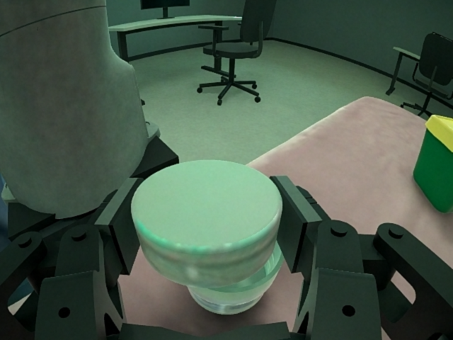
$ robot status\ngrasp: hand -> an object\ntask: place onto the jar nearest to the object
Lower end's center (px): (207, 231)
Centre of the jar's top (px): (229, 238)
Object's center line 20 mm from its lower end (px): (206, 191)
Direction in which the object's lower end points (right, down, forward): [-0.02, 0.88, 0.48]
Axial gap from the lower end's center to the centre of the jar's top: 7.6 mm
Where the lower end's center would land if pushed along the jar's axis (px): (208, 241)

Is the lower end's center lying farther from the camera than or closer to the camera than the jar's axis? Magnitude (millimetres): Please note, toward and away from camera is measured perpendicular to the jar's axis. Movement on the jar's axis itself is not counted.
Closer, 1.8 mm

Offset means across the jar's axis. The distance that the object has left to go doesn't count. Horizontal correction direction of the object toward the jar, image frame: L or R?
R

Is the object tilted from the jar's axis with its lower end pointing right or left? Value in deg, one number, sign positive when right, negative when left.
0.9

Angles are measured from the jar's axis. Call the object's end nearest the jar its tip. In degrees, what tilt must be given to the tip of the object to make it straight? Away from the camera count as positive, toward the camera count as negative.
+11.4°
